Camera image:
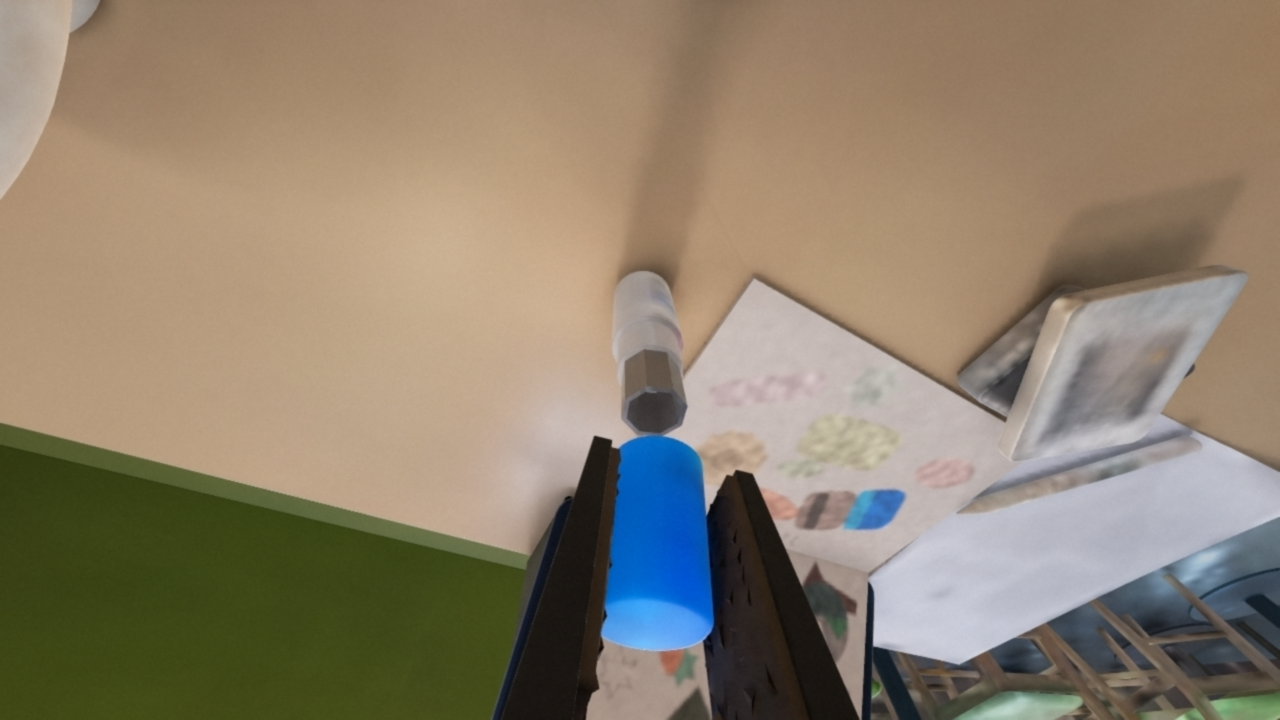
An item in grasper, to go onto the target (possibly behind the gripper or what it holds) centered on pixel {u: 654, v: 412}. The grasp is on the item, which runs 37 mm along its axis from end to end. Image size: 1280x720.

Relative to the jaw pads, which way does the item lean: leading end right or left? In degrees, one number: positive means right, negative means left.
0

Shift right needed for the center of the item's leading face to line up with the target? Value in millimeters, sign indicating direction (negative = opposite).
+0.8

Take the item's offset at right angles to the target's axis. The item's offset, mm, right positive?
-0.8 mm

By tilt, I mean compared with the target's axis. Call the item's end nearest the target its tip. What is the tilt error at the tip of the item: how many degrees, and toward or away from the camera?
2° toward the camera

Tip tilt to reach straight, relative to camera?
2° away from the camera.

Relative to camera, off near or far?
Far

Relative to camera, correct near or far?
Near

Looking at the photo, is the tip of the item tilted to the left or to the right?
To the right.

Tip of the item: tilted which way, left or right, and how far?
6° to the right

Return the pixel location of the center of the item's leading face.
(656, 467)

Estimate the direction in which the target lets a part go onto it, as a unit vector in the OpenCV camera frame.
[-0.04, -0.54, 0.84]

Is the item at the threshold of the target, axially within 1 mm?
No

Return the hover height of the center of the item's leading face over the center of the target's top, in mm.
13.3 mm

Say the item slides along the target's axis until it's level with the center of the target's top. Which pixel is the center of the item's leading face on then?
(653, 432)
